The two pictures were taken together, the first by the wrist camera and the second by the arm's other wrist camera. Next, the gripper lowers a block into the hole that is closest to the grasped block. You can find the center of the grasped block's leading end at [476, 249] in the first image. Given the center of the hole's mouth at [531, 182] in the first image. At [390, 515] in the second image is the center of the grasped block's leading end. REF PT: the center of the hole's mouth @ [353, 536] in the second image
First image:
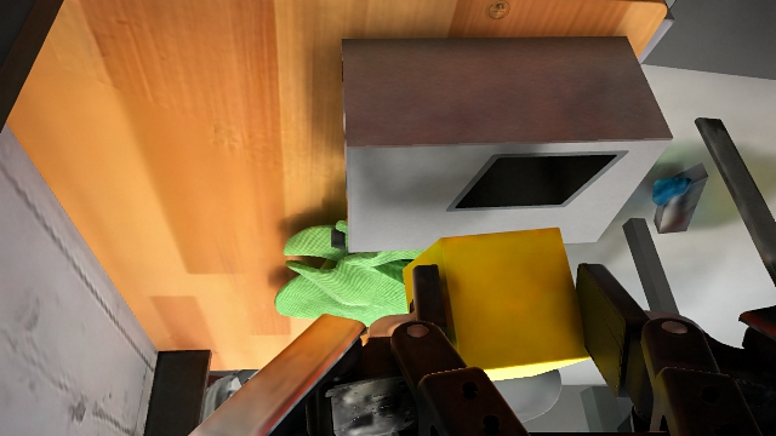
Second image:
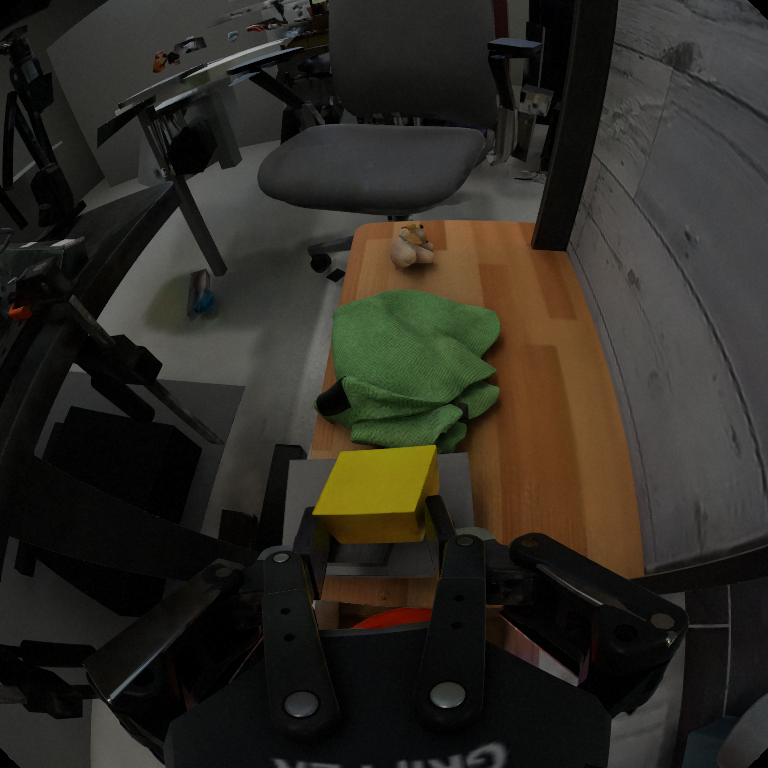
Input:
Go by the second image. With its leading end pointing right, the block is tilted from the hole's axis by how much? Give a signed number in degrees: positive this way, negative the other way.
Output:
3
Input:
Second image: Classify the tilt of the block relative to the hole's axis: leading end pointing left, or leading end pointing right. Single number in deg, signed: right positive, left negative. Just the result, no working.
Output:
3
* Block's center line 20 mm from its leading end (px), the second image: [383, 500]
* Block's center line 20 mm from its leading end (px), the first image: [488, 307]
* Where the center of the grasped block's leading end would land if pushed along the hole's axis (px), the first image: [467, 196]
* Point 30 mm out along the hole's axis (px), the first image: [552, 259]
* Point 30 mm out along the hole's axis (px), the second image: [341, 527]
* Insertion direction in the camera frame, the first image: [-0.08, -0.84, 0.53]
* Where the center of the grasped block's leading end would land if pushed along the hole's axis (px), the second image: [394, 523]
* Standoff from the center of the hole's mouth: 21 mm
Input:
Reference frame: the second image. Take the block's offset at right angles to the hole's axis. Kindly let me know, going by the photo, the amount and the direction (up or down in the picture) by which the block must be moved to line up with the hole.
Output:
Down, 7 mm
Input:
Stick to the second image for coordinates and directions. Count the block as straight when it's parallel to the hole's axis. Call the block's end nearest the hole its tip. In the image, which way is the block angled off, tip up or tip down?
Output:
Tip down
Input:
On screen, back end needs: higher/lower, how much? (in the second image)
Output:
Lower, 8°
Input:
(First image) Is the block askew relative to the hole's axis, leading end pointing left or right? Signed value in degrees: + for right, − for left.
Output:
0
